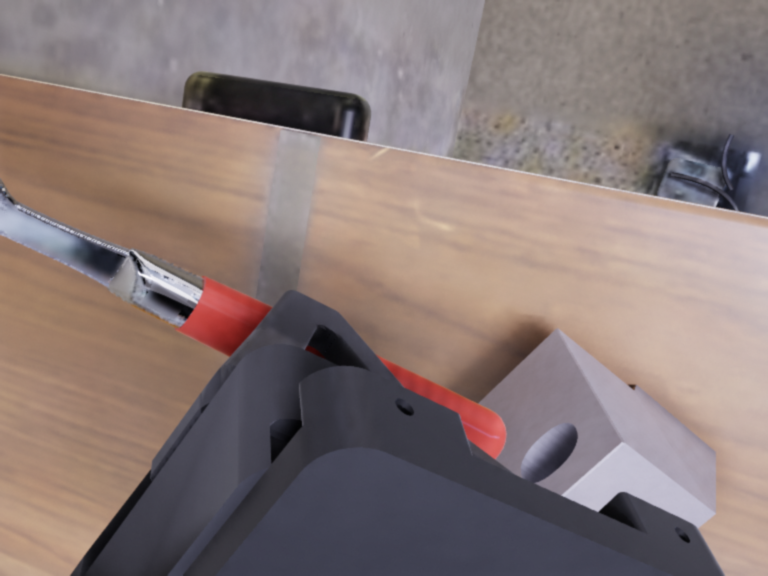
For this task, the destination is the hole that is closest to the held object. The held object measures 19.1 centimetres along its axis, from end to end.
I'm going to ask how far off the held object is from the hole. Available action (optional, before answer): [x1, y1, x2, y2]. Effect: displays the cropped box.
[410, 380, 600, 570]
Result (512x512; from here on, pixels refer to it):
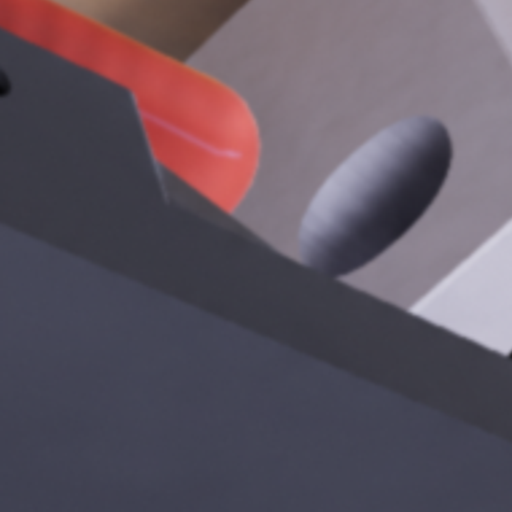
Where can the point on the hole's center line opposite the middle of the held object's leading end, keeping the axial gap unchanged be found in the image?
[251, 107]
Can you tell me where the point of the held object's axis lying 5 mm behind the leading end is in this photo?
[186, 168]
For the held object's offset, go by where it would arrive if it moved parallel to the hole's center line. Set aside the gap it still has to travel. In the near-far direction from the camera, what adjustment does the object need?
Move it farther from the camera.
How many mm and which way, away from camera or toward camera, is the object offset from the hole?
4.3 mm toward the camera.
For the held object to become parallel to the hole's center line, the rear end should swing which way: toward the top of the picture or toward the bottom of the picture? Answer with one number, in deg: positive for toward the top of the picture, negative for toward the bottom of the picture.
8
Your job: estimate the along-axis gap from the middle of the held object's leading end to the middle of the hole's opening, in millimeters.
17.4
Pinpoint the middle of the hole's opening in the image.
[373, 196]
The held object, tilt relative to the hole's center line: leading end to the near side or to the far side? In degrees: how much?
4 degrees to the far side
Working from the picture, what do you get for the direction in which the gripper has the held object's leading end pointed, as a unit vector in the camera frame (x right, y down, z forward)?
[0.79, 0.44, 0.42]
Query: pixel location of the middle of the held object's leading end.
[226, 187]
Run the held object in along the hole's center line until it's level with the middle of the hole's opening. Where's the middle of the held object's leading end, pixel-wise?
[351, 276]
